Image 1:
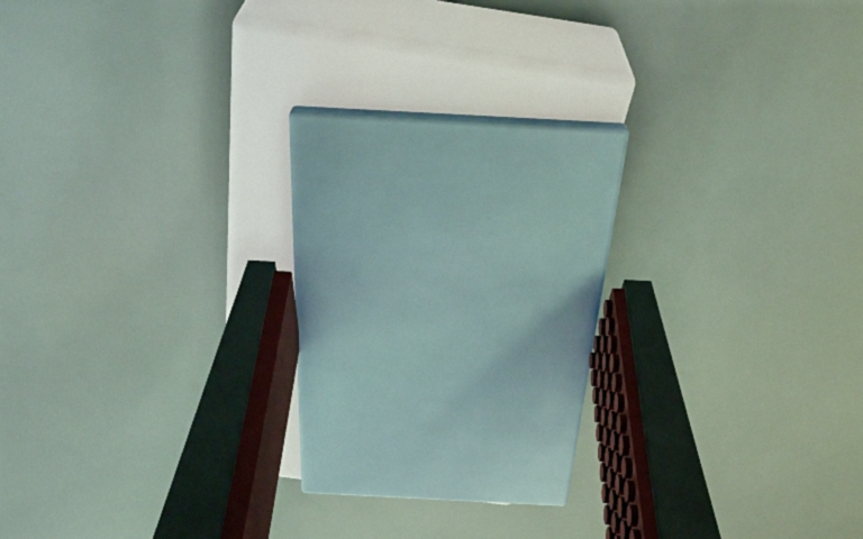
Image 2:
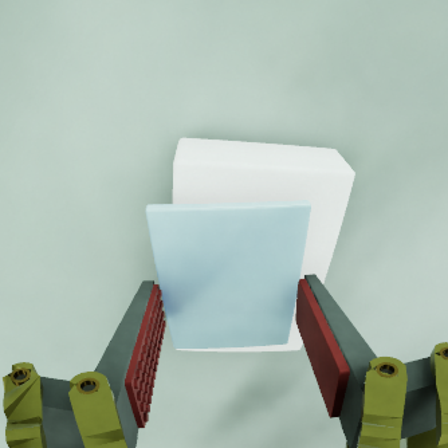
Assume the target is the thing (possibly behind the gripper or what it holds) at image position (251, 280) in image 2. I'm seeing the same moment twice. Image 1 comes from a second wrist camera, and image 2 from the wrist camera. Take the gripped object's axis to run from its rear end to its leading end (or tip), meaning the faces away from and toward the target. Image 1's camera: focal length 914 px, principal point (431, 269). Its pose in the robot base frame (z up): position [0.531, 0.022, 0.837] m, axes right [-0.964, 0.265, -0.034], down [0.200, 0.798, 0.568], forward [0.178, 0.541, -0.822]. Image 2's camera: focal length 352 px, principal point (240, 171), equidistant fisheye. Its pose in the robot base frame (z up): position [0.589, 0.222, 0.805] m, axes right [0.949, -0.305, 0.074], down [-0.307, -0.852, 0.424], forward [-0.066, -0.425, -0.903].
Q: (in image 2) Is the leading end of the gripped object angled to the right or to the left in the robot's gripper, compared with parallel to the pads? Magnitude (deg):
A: Unclear from this view: somewhere between 17° left and 19° right. I'd look again from closer, or from another side.

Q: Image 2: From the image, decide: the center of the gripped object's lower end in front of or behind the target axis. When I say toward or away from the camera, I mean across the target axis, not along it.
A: In front

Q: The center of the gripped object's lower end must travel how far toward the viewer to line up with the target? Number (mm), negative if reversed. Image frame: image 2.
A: -1.4

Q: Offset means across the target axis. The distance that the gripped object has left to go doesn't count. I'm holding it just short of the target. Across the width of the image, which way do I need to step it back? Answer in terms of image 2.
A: To the right.

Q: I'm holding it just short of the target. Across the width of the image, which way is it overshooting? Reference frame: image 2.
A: To the left.

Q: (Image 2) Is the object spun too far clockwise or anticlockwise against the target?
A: anticlockwise

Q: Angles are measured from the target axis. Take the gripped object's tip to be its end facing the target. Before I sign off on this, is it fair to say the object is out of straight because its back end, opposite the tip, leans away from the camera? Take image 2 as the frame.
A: Yes

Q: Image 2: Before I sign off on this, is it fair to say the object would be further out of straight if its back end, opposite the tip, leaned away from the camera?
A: Yes
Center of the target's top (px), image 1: (397, 307)
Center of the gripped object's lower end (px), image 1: (445, 324)
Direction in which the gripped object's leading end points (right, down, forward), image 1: [0.02, -0.51, 0.86]
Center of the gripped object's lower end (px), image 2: (229, 286)
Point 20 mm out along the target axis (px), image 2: (257, 316)
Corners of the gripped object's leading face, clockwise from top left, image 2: (146, 203), (309, 199), (286, 338), (174, 343)
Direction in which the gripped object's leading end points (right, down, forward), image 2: [-0.07, -0.49, 0.87]
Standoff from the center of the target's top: 3.7 mm
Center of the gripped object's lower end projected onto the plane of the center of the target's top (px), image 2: (229, 280)
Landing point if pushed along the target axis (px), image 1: (445, 312)
